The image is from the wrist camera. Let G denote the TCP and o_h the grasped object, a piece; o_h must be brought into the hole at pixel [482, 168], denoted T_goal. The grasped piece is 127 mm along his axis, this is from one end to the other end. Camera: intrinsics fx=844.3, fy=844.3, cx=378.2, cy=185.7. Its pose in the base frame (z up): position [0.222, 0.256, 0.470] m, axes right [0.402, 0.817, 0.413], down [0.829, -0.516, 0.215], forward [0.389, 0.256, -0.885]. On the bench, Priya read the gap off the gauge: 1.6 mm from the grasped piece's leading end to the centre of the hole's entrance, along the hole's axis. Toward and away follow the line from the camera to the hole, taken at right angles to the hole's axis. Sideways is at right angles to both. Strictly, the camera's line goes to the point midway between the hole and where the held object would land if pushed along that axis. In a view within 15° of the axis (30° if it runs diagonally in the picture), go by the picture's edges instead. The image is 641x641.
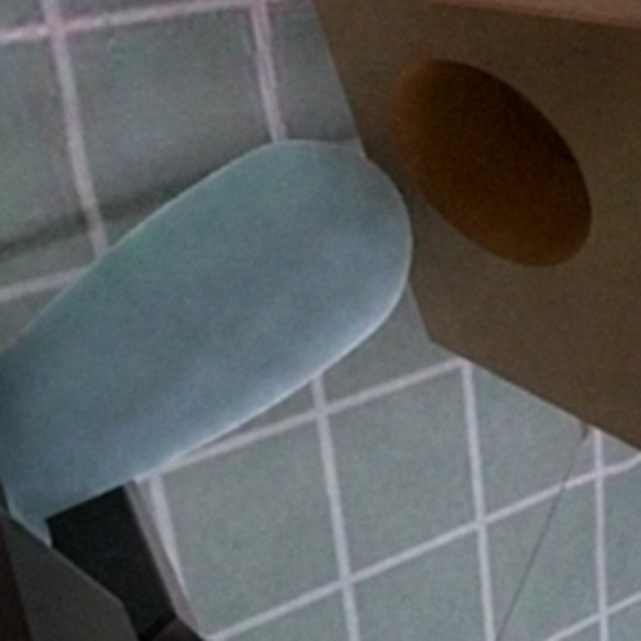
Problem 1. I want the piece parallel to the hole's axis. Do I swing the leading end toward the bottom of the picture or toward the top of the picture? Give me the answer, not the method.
Up

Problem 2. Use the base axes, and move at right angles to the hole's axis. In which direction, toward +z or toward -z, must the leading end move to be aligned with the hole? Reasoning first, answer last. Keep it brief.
Move toward the bottom of the picture ≈ 6.3 mm, along [0.88, 0.12, 0.46]
Move away from the viewer ≈ -20.3 mm, along [0.47, -0.22, -0.85]
z: 6.3 × 0.46 + -20.3 × -0.85 = 20.2 mm
So: +z

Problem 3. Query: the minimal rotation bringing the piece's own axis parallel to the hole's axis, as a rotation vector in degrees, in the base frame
[-7, 0, 1]

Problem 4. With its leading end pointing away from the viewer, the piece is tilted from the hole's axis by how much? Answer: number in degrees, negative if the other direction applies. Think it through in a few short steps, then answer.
If it were straight, the piece would be seen about 62° from end-on
It's seen about 68° from end-on
Its back end leans 68 - 62 = 6° away from the viewer, so its leading end points toward the viewer
So: -6

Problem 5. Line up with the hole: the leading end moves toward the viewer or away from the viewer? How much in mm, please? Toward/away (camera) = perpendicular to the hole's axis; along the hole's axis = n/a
20.3 mm toward

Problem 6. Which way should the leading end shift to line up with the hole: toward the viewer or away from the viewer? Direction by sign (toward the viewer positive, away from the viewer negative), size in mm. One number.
20.3

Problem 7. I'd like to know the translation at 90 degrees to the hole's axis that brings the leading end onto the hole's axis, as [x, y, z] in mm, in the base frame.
[-4.0, 5.2, 20.2]
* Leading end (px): (386, 187)
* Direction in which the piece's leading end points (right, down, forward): [0.76, -0.53, 0.37]
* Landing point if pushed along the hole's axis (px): (393, 182)
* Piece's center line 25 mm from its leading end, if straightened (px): (259, 290)
